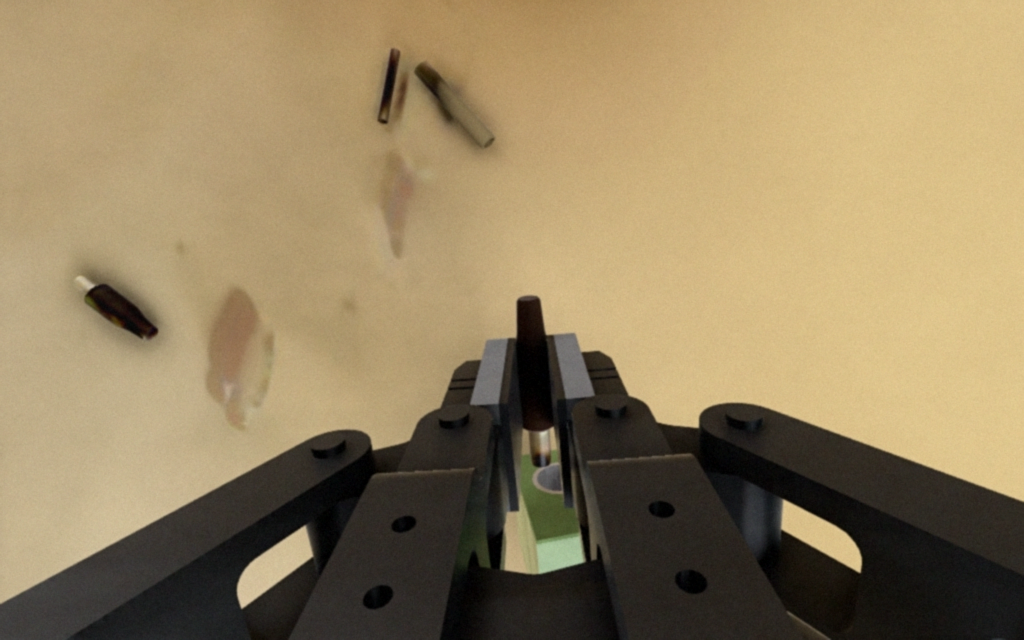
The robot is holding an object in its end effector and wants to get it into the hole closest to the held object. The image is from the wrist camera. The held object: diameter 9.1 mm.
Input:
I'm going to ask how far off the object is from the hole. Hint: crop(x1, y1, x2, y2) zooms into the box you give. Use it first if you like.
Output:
crop(410, 310, 620, 520)
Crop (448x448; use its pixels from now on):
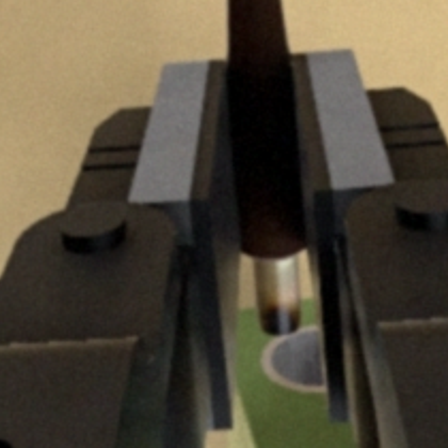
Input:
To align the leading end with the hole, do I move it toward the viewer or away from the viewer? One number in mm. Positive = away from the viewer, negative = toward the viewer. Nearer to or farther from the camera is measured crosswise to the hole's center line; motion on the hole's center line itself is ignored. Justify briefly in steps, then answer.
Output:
Leading end at [280, 324], hole at [316, 357]
Gap along the axis ≈ 6.2 mm
Pushed straight in, it lands at [283, 368]
Its miss has a component of 9.6 px toward the viewer
Scale that way ≈ 4.93 px/mm
Offset = 9.6 / 4.93 = 1.9 mm
So: 1.9
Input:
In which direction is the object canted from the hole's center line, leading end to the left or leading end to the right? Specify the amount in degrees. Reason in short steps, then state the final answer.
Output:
Leading end at [280, 324]
30 mm back along its center line: [261, 89]
If it were straight, that would be at [260, 89]
The difference has a component of 0.5 px to the right
At about 9.02 px/mm, that's 0.5 / 9.02 = 0.1 mm
Its back end leans asin(0.1 / 30) = 0° that way
So: 0 degrees
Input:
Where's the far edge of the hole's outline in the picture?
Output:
[314, 330]
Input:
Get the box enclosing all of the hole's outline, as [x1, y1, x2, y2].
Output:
[270, 331, 362, 385]
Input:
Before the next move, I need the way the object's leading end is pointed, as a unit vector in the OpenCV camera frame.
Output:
[0.09, 0.95, 0.30]
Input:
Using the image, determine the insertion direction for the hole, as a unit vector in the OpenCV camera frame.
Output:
[0.09, 0.95, 0.30]
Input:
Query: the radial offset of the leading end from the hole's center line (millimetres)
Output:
4.5
